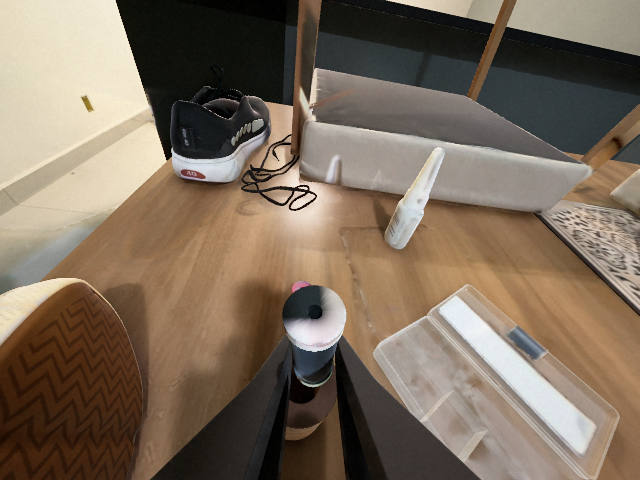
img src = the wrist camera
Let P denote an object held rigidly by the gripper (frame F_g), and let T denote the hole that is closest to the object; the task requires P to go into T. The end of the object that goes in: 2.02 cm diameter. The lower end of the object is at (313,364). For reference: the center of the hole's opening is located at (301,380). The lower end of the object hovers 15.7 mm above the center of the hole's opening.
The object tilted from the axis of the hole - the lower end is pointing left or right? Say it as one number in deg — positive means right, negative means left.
5
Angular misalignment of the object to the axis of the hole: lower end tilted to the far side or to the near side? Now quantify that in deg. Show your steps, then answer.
If it were straight, the object would be seen about 19° from end-on
It's seen about 14° from end-on
Its tail end leans 19 - 14 = 5° to the near side, so its lower end points to the far side
Final answer: far side, 5°
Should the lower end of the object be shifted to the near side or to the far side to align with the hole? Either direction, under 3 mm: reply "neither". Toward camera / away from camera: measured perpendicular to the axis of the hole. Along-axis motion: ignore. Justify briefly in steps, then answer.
Lower end at (313,364), hole at (301,380)
Gap along the axis ≈ 15.7 mm
Pushed straight in, it lands at (309,374)
Its miss has a component of 8.8 px to the far side
Scale that way ≈ 1.98 px/mm
Offset = 8.8 / 1.98 = 4.4 mm
Final answer: near side
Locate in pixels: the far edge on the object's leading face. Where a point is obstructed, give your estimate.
(319,345)
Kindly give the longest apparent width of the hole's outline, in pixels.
44 px
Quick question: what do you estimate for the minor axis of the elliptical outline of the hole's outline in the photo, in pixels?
39 px
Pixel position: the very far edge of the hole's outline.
(308,360)
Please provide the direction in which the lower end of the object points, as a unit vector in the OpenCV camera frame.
[-0.03, 0.67, 0.74]
